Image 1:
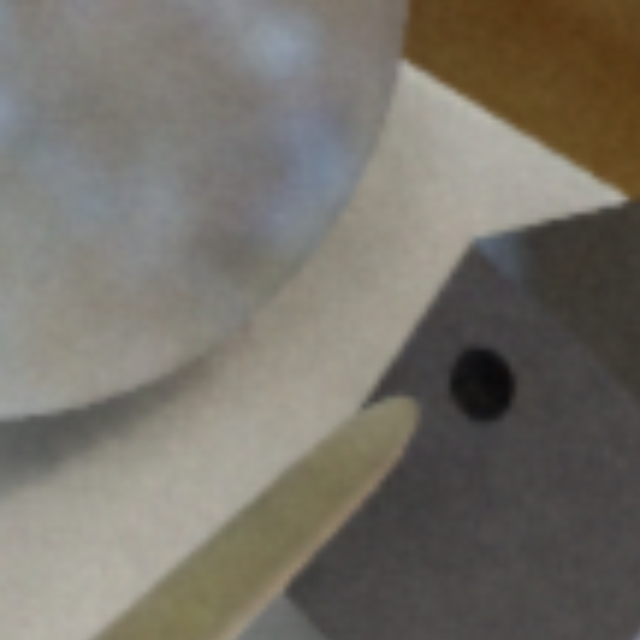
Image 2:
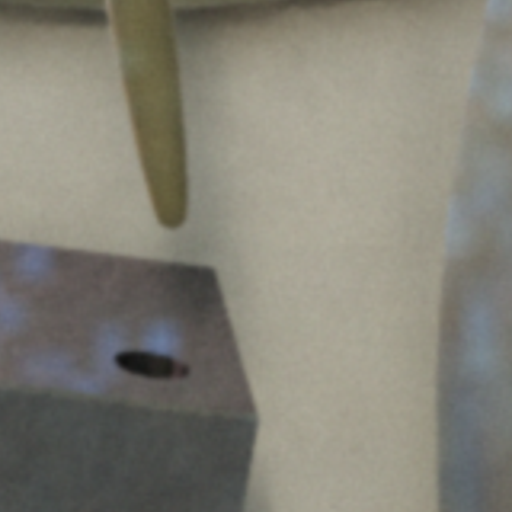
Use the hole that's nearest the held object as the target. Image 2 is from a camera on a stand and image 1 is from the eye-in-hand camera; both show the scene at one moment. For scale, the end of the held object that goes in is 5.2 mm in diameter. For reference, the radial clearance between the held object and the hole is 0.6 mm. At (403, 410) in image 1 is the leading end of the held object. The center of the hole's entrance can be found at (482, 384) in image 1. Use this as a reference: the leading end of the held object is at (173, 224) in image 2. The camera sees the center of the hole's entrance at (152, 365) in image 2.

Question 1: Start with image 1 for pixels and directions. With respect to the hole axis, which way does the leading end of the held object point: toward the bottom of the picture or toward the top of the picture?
up
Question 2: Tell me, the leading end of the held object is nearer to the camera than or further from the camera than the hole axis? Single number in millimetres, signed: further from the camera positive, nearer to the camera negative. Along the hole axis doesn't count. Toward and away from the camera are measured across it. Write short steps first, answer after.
Image 1: leading end at (403, 410), hole at (482, 384)
Image 2: leading end at (173, 224), hole at (152, 365)
Let g be the gap along the axis, d the offset away from image 1's camera, and s the offset downward in image 1
s ≈ 0.1 mm
In image 1 it looks 6.6 mm out along the axis: 0.56 g + 0.83 d = 6.6
In image 2 it looks 11.6 mm out along the axis: 0.95 g + 0.28 d + 0.13 s = 11.6
Solving: g = 12.3 mm, d = -0.3 mm
Answer: -0.3
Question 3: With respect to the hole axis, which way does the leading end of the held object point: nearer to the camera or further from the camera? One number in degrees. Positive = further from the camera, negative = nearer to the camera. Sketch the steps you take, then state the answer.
Leading end at (403, 410)
50 mm back along its center line: (277, 532)
If it were straight, that would be at (1, 532)
The difference has a component of 224.7 px nearer to the camera
At about 11.44 px/mm, that's 224.7 / 11.44 = 19.6 mm
Its rear end leans asin(19.6 / 50) = 23° that way, so its leading end points further from the camera
Answer: 23
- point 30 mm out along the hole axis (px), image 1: (270, 448)
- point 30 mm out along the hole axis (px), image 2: (213, 18)
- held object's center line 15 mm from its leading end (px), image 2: (149, 72)
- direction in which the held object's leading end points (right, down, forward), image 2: [0.12, 0.82, 0.56]
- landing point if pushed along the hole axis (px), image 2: (148, 365)
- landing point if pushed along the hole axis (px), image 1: (486, 385)
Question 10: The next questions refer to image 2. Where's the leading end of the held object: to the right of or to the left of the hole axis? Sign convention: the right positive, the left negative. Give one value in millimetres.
-0.3
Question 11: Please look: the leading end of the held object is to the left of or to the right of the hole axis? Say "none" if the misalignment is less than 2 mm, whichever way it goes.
none
